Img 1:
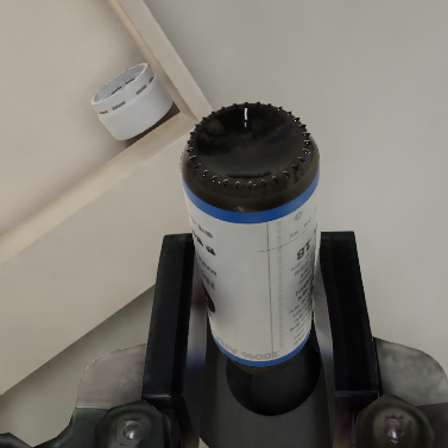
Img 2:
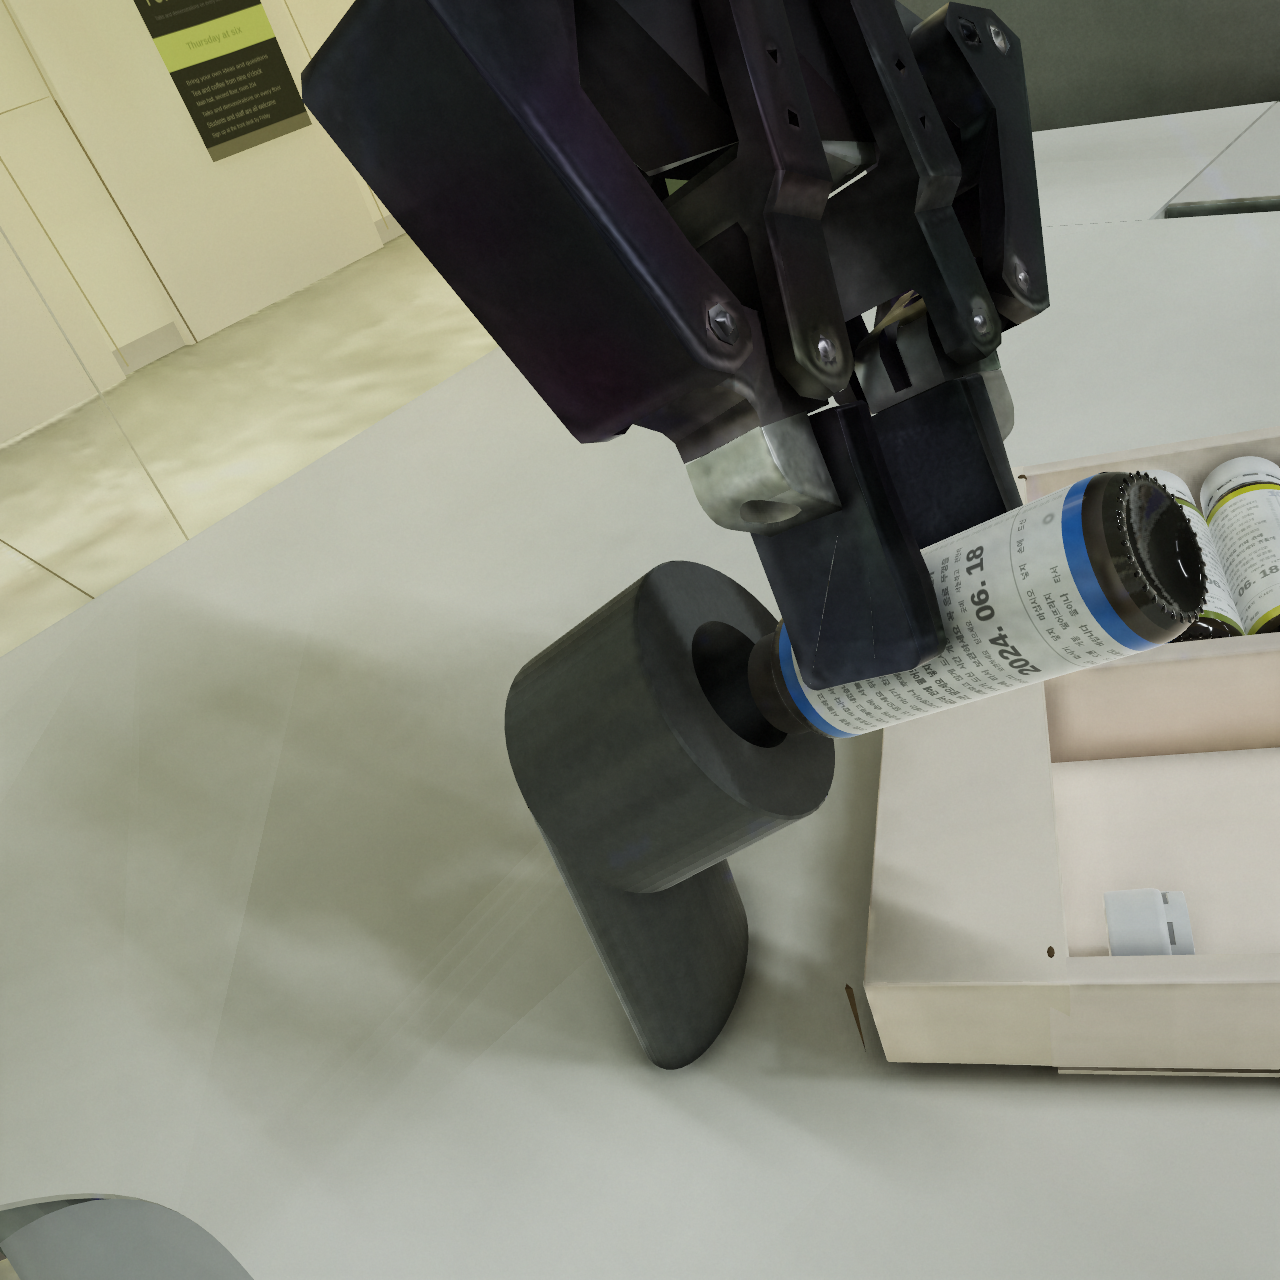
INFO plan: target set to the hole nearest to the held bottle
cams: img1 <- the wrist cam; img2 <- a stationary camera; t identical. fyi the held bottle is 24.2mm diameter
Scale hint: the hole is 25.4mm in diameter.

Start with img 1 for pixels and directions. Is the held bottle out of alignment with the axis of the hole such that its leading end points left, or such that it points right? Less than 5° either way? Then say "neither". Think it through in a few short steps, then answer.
Leading end at (262, 341)
50 mm back along its center line: (253, 217)
If it were straight, that would be at (189, 259)
The difference has a component of 60.5 px right
At about 5.05 px/mm, that's 60.5 / 5.05 = 12.0 mm
Its tail end leans asin(12.0 / 50) = 14° that way, so its leading end points left
So: Left
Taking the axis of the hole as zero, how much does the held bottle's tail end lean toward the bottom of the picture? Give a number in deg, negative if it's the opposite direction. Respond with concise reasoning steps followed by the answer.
Leading end at (262, 341)
50 mm back along its center line: (253, 217)
If it were straight, that would be at (189, 259)
The difference has a component of 38.0 px toward the top of the picture
At about 4.67 px/mm, that's 38.0 / 4.67 = 8.1 mm
Its tail end leans asin(8.1 / 50) = 9° that way, so its leading end points toward the bottom of the picture
So: -9
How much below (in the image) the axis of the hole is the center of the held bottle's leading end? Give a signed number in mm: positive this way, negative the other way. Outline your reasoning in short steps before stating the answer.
Leading end at (262, 341), hole at (272, 365)
Gap along the axis ≈ 7.5 mm
Pushed straight in, it lands at (270, 350)
Its miss has a component of 15.4 px toward the top of the picture
Scale that way ≈ 3.74 px/mm
Offset = 15.4 / 3.74 = 4.1 mm
So: -4.1
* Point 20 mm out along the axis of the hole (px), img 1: (250, 342)
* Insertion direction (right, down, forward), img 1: [0.30, 0.47, 0.83]
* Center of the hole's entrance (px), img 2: (742, 683)
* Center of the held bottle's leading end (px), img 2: (786, 683)
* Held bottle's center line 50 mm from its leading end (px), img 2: (1031, 594)
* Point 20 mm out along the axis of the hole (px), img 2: (828, 628)
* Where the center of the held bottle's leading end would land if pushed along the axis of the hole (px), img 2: (754, 702)
